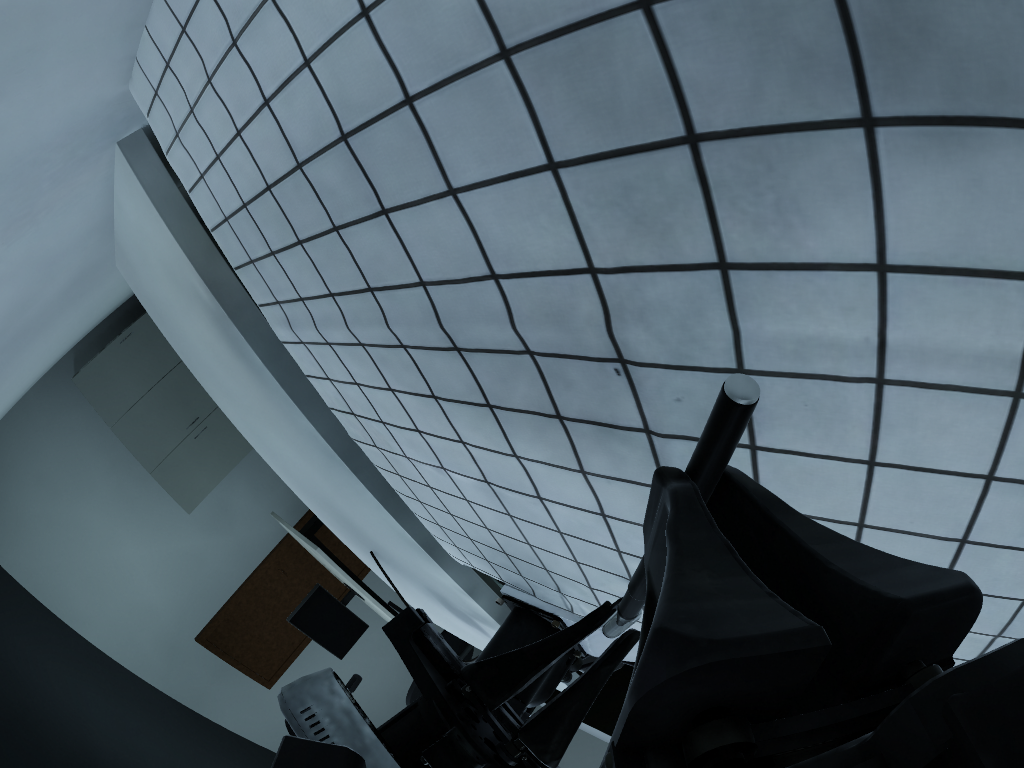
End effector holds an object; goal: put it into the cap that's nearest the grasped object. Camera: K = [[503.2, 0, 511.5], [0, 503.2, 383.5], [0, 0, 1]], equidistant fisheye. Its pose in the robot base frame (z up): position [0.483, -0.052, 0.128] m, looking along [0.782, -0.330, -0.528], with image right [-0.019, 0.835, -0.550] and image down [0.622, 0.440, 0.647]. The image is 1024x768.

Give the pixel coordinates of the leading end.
[620, 622]
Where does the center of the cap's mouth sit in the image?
[630, 611]
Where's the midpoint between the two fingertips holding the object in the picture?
[690, 495]
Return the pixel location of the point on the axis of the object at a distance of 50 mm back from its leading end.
[649, 572]
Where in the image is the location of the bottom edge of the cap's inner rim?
[631, 621]
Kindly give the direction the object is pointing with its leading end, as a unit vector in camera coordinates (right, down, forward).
[-0.01, 0.71, 0.70]
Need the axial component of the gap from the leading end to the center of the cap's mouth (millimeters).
4 mm
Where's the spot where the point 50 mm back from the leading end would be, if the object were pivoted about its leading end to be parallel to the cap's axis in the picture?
[653, 591]
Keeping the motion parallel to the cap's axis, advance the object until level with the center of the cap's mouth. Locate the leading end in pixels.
[618, 624]
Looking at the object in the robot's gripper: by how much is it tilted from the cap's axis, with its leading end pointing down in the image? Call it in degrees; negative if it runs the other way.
+7
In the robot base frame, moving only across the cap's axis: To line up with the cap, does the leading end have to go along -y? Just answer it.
No
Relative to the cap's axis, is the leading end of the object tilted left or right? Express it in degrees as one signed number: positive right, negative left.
0
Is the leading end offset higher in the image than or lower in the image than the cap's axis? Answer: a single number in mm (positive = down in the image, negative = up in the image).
+5
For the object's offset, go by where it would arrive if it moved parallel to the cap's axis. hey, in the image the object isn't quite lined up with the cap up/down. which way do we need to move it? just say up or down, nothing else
up
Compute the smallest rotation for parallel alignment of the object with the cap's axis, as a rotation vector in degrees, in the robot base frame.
[0, 6, -4]
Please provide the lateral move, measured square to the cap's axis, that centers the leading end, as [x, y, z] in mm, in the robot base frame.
[0.0, 1.9, -7.6]
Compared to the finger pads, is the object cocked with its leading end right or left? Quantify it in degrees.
0°
